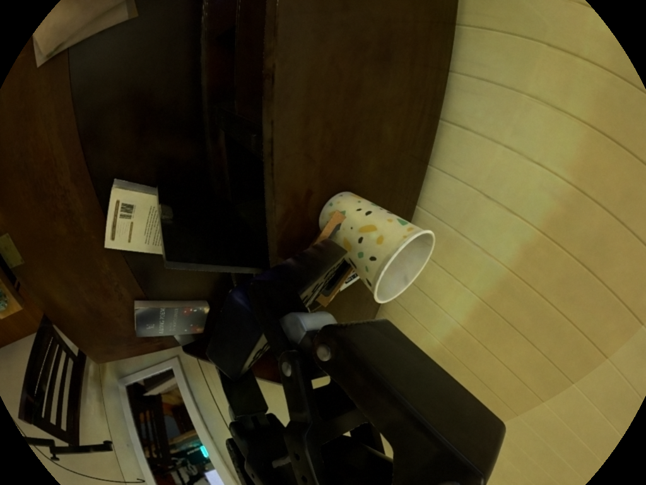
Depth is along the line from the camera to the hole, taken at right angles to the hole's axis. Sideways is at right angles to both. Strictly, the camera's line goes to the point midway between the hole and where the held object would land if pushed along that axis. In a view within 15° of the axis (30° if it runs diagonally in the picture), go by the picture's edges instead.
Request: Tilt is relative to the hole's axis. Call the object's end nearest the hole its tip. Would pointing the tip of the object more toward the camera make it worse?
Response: Yes
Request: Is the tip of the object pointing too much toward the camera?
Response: Yes
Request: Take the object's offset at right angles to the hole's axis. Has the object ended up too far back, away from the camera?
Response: Yes
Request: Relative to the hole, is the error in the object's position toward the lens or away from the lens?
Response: Away from the lens
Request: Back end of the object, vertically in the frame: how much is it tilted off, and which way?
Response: 4°, down
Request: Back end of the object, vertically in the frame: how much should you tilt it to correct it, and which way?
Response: 4°, up
